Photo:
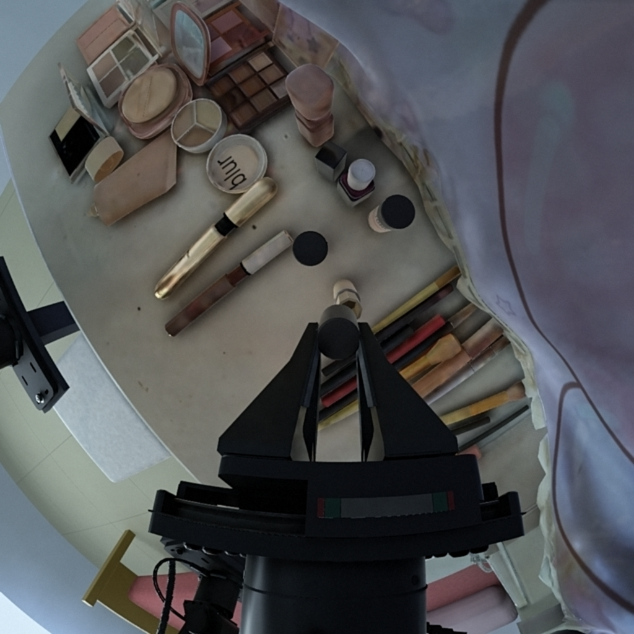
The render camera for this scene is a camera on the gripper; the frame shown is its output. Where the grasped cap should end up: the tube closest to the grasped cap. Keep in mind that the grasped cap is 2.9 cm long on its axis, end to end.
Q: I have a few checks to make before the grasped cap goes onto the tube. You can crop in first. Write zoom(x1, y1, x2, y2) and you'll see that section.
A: zoom(280, 270, 380, 370)
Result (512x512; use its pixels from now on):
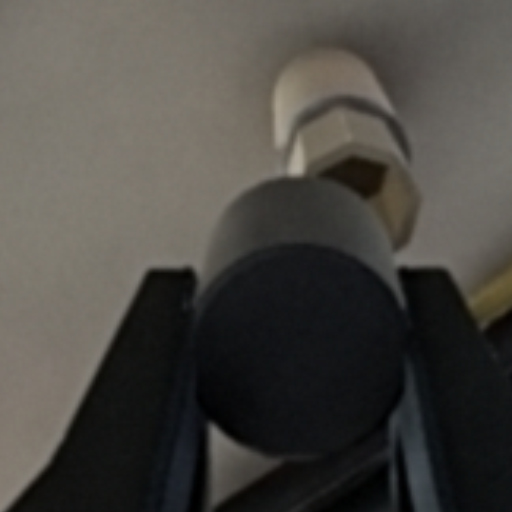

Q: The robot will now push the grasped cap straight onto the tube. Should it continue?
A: No. Move the grasped cap 6.6 mm to the right and 2.4 mm toward the top of the picture. Then push it straight on.
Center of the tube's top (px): (356, 206)
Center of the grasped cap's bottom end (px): (298, 266)
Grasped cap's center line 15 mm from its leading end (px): (298, 308)
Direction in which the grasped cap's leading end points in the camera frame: [0.07, -0.24, 0.97]

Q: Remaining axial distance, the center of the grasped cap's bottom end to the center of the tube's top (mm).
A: Hard to tell when looking along the axis: roughly 5 to 23 mm. A look from the side would help.
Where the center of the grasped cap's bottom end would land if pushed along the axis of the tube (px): (295, 227)
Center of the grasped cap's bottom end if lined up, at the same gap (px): (366, 243)
